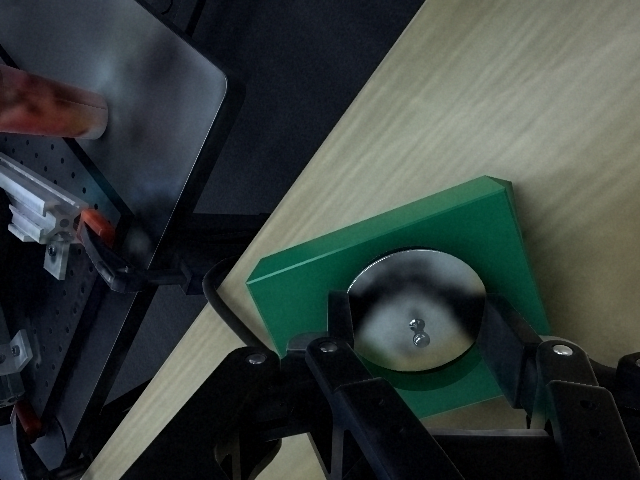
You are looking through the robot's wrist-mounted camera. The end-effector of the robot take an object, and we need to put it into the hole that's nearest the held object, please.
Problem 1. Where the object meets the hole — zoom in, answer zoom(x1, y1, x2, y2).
zoom(230, 10, 610, 390)
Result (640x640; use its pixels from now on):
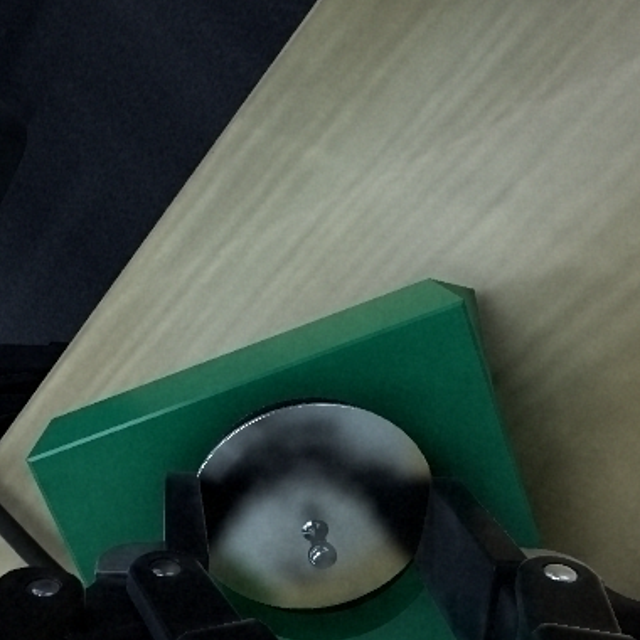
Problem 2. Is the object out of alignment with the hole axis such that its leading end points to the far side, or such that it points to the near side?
Near side
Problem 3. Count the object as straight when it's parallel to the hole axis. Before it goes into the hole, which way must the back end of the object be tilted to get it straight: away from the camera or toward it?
The back end must be tilted 11° toward the camera.
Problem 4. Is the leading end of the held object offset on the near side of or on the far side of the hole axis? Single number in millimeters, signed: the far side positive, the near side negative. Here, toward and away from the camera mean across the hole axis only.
-13.2
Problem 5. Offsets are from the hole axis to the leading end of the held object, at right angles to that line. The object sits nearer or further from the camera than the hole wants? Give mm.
Nearer, 13.2 mm.
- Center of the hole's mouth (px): [317, 536]
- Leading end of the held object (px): [304, 492]
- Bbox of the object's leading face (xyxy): [197, 396, 412, 577]
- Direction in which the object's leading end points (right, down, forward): [0.01, -0.44, 0.90]
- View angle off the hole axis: 27 degrees
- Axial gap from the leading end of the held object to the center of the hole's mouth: 4.8 mm
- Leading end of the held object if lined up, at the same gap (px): [320, 545]
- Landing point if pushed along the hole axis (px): [302, 483]
